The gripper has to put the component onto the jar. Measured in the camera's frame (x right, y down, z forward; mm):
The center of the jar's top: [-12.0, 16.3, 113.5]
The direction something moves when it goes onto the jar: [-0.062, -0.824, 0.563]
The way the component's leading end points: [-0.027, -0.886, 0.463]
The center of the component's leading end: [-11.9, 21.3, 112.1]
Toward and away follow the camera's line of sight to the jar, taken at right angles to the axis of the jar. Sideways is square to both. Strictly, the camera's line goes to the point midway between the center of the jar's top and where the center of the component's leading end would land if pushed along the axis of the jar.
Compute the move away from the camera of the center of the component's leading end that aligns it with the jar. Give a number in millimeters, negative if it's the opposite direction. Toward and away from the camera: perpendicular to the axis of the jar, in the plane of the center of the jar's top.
-1.6
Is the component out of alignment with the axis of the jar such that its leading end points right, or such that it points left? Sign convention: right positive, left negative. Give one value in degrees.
1
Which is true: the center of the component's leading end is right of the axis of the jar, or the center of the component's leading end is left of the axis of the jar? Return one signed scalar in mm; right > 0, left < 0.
0.0
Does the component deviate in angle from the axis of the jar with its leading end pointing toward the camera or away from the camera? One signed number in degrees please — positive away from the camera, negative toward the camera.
-7
